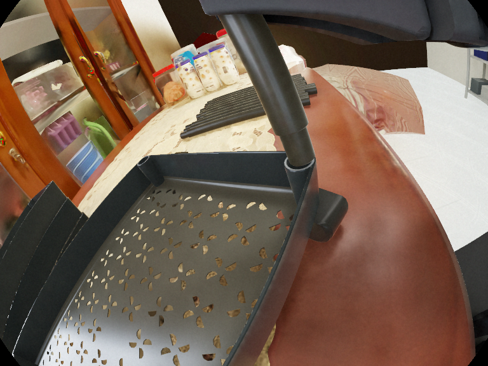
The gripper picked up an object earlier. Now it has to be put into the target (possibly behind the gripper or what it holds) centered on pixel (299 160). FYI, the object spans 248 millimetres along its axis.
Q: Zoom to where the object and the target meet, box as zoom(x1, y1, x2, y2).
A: zoom(230, 60, 370, 200)
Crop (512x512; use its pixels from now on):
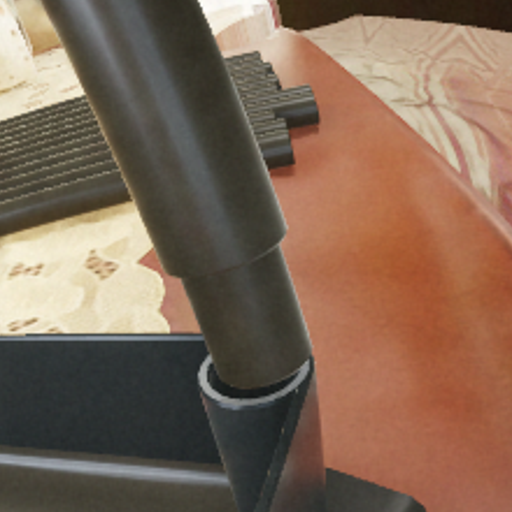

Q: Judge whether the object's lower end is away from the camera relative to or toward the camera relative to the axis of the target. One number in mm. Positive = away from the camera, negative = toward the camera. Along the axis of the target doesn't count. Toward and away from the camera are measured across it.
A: -8.7

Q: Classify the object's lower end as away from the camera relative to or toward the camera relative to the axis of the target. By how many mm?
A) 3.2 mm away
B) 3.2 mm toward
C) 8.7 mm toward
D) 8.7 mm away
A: C

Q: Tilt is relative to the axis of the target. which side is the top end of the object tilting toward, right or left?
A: left

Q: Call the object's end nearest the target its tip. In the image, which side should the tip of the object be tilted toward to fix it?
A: Left

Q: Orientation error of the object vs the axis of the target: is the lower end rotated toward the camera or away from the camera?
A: Toward

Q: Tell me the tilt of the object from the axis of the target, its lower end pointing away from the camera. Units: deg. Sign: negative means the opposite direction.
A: -10
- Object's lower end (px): (265, 362)
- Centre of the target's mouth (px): (253, 367)
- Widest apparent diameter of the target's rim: 91 px
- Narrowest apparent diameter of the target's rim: 56 px
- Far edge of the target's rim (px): (248, 341)
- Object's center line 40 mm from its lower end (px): (156, 80)
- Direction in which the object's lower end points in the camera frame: [0.42, 0.79, 0.45]
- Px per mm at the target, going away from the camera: 4.0
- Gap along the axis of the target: 7.0 mm
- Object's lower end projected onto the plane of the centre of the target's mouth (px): (273, 401)
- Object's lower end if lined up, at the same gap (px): (245, 330)
